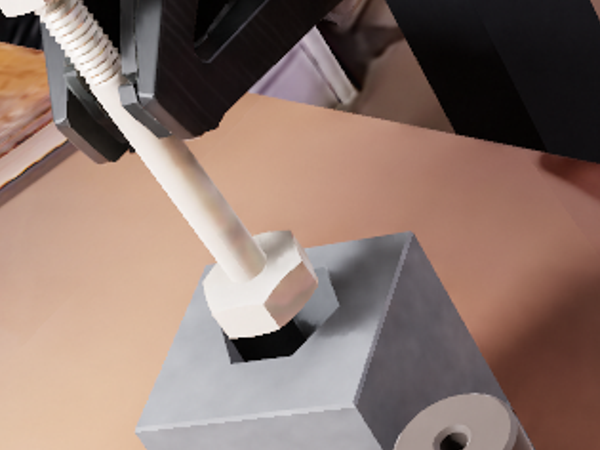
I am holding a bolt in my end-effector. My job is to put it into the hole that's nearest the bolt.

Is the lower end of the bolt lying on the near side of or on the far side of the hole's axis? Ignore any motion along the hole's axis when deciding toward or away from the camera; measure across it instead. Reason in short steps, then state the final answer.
Bottom at [271, 298], hole at [278, 314]
Gap along the axis ≈ 8.4 mm
Pushed straight in, it lands at [296, 339]
Its miss has a component of 30.5 px to the near side
Scale that way ≈ 3.97 px/mm
Offset = 30.5 / 3.97 = 7.7 mm
Answer: Near side
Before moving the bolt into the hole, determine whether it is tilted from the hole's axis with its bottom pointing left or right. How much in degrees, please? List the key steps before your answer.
Bottom at [271, 298]
50 mm back along its center line: [82, 38]
If it were straight, that would be at [101, 28]
The difference has a component of 21.8 px left
At about 7.7 px/mm, that's 21.8 / 7.7 = 2.8 mm
Its upper end leans asin(2.8 / 50) = 3° that way, so its bottom points right
Answer: Right, 3°
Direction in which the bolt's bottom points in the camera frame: [0.51, 0.72, 0.48]
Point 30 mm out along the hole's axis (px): [184, 165]
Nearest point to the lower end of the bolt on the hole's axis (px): [253, 274]
